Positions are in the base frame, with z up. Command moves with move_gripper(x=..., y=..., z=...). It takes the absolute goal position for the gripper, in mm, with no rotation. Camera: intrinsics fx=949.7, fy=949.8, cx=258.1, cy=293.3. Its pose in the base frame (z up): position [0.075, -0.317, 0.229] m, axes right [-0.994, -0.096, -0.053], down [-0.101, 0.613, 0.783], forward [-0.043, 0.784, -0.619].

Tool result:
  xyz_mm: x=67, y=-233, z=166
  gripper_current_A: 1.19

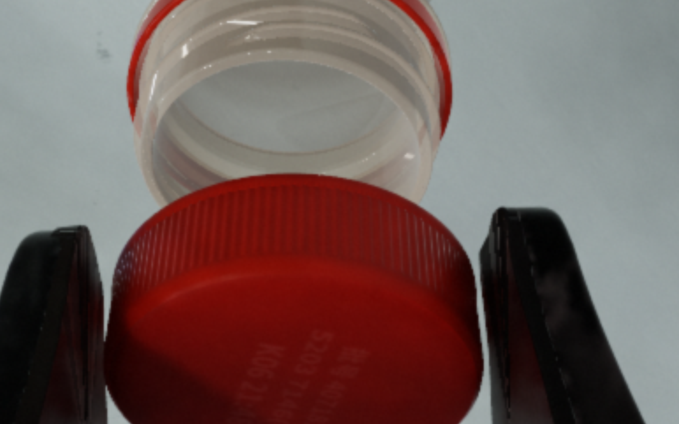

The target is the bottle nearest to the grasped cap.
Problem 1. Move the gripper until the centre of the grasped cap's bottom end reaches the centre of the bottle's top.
move_gripper(x=69, y=-238, z=150)
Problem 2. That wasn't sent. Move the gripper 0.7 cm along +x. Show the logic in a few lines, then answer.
Now at x=67, y=-233, z=166
Move by x=7, y=0, z=0
x: 67 + 7 = 74
y: -233 + 0 = -233
z: 166 + 0 = 166
Final answer: move_gripper(x=74, y=-233, z=166)
